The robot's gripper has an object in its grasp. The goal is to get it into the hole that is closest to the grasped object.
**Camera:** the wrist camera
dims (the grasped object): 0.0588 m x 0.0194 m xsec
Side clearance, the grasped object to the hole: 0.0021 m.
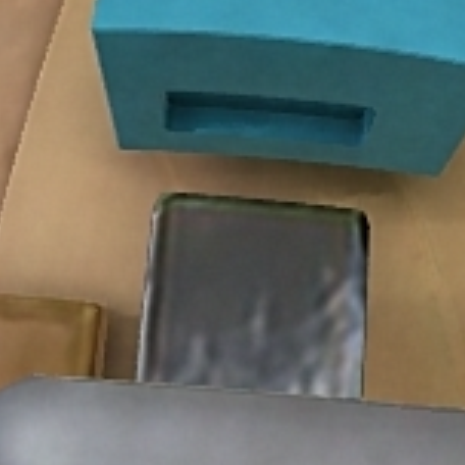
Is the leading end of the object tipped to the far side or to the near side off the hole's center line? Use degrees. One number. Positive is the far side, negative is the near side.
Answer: -3
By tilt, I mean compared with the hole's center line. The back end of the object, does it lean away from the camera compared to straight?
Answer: Yes
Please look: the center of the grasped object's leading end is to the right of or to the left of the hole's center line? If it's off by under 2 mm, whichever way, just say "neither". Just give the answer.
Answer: neither
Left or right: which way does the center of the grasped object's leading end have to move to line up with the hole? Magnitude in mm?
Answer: right, 0.2 mm
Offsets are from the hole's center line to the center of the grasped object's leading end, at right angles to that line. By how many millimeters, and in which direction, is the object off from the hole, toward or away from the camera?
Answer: 3.9 mm toward the camera
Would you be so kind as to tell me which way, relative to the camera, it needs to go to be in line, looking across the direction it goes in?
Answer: Away from the camera
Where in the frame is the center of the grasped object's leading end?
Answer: [261, 208]
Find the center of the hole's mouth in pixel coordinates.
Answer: [266, 118]
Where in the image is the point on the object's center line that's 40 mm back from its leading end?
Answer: [251, 348]
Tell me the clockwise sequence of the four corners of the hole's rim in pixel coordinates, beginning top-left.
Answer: [159, 90], [378, 108], [362, 147], [164, 131]
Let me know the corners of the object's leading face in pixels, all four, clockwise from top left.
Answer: [157, 189], [367, 208], [355, 229], [162, 212]
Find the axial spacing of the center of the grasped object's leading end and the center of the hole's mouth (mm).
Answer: 32.9 mm
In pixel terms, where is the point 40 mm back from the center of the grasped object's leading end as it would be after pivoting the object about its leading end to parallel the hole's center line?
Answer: [253, 346]
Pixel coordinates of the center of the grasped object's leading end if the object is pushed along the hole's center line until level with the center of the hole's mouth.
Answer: [266, 111]
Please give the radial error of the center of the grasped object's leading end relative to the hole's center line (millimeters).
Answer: 3.9 mm
